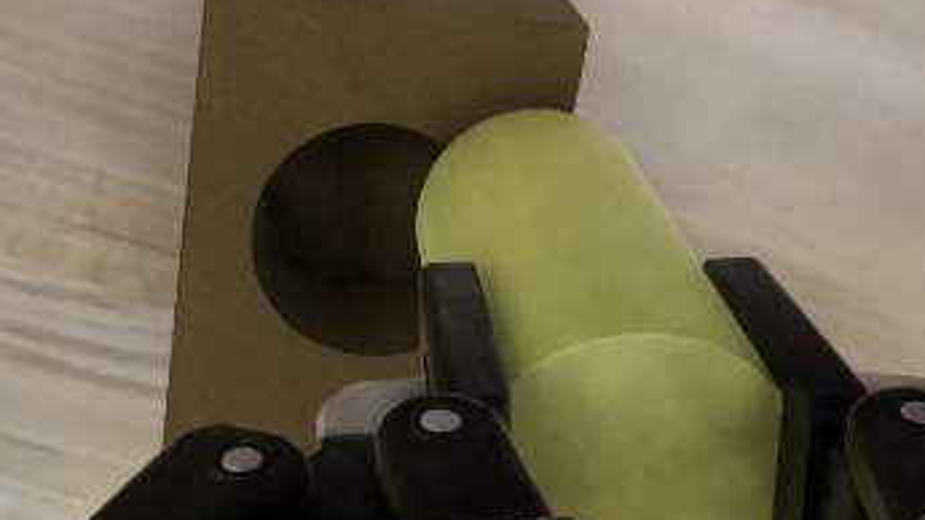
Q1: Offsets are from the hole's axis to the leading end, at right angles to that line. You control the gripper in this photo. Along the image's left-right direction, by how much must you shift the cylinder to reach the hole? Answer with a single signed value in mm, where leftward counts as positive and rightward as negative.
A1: +26.1 mm

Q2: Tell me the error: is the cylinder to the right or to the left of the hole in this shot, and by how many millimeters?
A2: To the right, 26.1 millimeters
